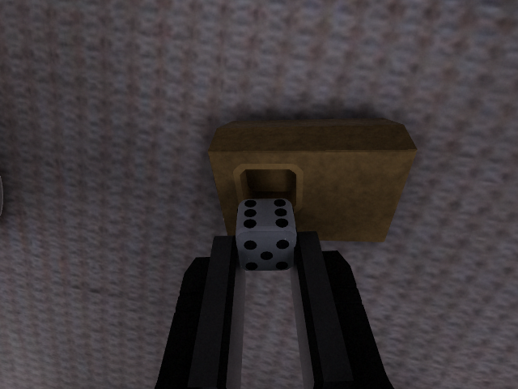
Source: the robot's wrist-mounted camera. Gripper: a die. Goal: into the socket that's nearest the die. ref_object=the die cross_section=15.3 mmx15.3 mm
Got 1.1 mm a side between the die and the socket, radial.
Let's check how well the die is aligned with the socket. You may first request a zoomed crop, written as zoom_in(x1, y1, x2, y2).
zoom_in(190, 150, 350, 310)
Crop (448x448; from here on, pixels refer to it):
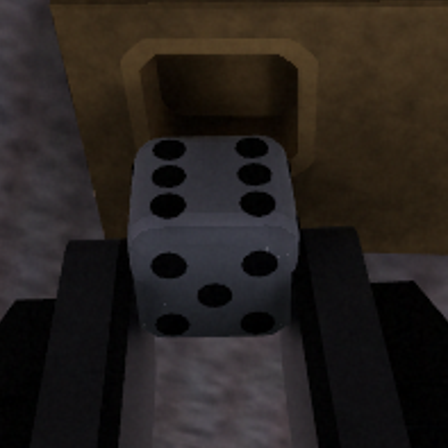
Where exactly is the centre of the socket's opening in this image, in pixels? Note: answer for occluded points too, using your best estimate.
[221, 113]
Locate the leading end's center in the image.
[210, 183]
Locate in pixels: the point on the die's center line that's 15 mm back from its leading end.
[214, 293]
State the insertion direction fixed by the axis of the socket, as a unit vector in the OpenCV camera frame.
[0.09, -0.68, 0.73]
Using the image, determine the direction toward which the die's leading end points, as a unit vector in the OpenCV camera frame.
[-0.01, -0.60, 0.80]
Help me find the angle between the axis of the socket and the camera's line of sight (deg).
42 degrees
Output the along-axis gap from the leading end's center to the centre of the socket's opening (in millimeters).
10.8 mm
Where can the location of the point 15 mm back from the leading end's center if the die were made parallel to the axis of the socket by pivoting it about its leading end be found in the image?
[197, 303]
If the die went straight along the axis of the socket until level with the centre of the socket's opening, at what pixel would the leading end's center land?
[217, 114]
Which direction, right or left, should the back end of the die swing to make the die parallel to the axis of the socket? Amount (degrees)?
left, 5 degrees
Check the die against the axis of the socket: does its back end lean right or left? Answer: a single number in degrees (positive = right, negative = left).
5
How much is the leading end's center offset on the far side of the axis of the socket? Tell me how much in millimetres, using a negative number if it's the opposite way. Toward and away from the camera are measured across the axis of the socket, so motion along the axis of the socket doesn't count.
0.1
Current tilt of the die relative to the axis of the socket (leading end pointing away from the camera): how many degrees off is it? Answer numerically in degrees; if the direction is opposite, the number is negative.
7
